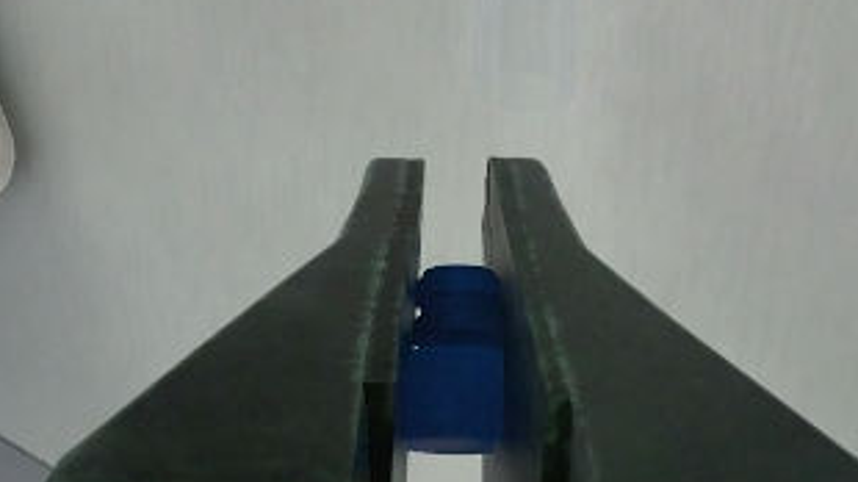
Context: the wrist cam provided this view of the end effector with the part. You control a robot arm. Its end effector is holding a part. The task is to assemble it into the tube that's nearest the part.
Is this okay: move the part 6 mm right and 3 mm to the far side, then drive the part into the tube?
Yes. It's already straight, so go ahead.
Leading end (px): (460, 273)
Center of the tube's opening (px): (522, 89)
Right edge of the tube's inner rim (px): (569, 91)
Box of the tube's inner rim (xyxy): [476, 70, 568, 107]
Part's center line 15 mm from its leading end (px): (457, 418)
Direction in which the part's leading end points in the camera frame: [0.00, -0.94, 0.34]
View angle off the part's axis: 75°
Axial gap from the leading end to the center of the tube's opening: 23 mm
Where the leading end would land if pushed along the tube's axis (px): (470, 75)
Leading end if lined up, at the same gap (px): (515, 284)
